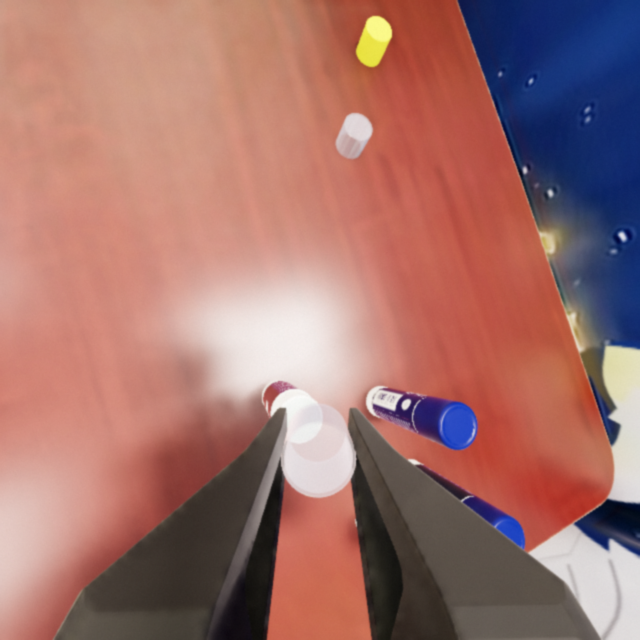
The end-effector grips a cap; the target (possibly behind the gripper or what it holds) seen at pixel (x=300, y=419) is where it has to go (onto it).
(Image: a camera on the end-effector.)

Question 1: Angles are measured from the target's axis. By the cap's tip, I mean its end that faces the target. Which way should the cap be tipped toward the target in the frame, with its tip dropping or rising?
dropping
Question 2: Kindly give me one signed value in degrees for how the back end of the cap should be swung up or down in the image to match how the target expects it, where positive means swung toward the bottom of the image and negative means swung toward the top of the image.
-6°
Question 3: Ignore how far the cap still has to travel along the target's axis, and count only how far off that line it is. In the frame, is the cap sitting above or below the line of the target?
Below
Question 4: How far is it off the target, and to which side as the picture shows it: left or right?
3.1 mm to the right
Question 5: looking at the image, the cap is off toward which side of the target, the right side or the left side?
the right side
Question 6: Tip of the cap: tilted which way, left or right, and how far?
13° to the right
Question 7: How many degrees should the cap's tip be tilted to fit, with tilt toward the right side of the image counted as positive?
-13°
